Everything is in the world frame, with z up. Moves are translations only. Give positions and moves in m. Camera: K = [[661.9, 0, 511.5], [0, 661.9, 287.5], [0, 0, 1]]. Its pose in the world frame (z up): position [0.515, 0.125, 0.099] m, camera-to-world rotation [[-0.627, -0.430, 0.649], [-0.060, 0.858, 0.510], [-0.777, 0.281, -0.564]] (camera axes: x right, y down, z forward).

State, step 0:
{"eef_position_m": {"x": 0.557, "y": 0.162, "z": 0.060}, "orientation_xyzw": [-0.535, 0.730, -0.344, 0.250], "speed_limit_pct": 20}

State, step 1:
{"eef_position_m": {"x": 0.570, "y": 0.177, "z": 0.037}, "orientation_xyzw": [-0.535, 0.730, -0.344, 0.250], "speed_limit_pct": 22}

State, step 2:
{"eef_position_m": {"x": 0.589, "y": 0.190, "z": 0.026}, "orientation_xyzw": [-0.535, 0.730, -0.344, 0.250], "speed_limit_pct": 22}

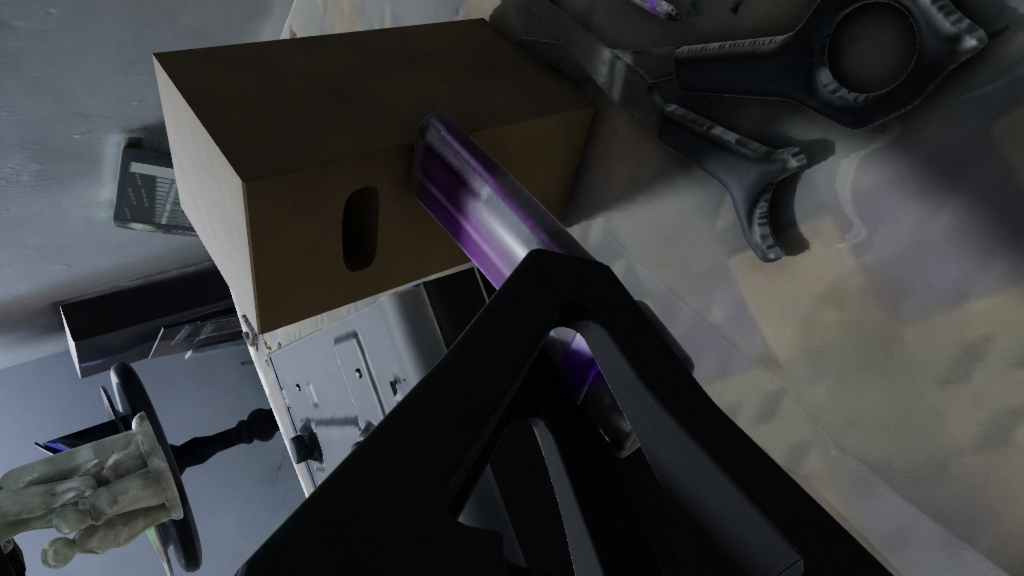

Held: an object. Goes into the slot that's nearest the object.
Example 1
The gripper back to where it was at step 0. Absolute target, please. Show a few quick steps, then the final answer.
Now at {"x": 0.589, "y": 0.190, "z": 0.026}
Move by {"x": -0.032, "y": -0.028, "z": 0.034}
x: 0.589 - 0.032 = 0.557
y: 0.190 - 0.028 = 0.162
z: 0.026 + 0.034 = 0.060
Final answer: {"x": 0.557, "y": 0.162, "z": 0.060}
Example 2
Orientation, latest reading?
[-0.535, 0.730, -0.344, 0.250]
